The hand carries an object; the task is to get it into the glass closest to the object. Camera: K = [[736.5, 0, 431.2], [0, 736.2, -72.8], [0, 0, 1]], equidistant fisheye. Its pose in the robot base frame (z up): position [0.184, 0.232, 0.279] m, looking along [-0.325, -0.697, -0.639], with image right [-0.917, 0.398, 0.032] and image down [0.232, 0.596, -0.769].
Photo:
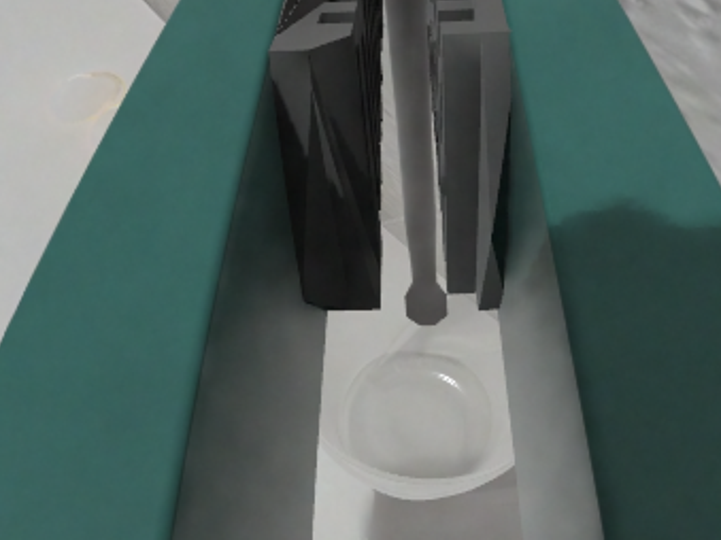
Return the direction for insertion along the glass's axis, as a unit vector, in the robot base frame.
[0.00, 0.00, -1.00]

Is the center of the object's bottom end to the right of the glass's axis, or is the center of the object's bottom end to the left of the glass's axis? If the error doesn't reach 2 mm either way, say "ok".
ok

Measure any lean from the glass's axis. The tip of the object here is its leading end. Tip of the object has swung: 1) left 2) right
2

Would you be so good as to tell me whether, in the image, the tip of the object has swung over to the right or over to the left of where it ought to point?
It has swung 4° over to the right.

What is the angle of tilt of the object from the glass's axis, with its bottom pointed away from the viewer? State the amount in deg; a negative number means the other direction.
-7

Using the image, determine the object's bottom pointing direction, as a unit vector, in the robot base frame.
[0.00, 0.14, -0.99]

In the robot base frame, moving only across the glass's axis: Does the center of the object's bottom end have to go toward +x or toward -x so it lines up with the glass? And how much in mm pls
1.0 mm -x

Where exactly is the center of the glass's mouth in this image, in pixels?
(430, 342)

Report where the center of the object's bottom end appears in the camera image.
(427, 324)

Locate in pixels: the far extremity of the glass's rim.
(442, 220)

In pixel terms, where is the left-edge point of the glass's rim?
(288, 324)

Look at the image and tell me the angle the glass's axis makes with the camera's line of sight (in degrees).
18

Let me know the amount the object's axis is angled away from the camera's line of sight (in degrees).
27

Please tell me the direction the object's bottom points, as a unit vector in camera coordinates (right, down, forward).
[0.03, 0.84, 0.54]

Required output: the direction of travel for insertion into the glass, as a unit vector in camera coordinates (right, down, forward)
[-0.03, 0.77, 0.64]

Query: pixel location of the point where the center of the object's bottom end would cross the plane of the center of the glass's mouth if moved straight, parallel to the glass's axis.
(426, 342)
